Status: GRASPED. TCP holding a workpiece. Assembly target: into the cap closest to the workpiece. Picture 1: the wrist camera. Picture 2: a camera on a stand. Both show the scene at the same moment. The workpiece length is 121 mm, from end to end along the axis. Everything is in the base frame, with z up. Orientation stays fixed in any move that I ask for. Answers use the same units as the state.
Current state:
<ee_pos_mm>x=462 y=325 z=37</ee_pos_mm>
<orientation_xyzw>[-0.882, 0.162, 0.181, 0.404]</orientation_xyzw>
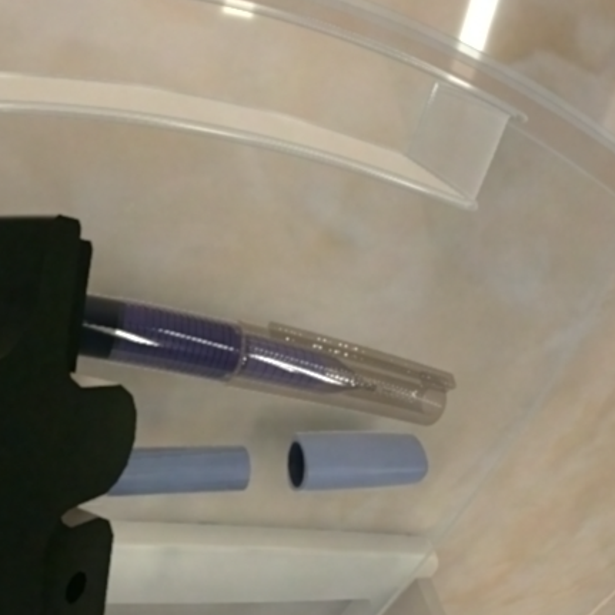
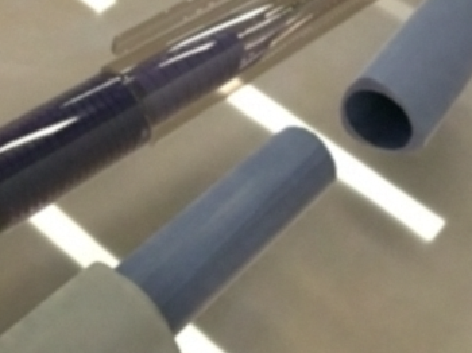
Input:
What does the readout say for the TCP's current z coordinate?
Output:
37 mm
